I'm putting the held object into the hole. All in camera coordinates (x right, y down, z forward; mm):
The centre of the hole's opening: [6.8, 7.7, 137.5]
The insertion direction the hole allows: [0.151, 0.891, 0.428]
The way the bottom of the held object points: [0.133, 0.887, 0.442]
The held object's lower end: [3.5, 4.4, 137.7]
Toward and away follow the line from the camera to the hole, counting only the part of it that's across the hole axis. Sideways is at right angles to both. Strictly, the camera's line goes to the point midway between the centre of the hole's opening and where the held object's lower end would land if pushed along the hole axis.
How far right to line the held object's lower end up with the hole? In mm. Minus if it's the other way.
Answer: 2.7

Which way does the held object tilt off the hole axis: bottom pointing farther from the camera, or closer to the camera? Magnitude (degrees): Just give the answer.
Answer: farther, 0.9°

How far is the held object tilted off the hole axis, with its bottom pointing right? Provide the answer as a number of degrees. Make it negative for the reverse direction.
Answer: -1.0

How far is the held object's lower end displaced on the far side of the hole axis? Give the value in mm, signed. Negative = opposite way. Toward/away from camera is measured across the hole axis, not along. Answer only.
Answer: 1.6
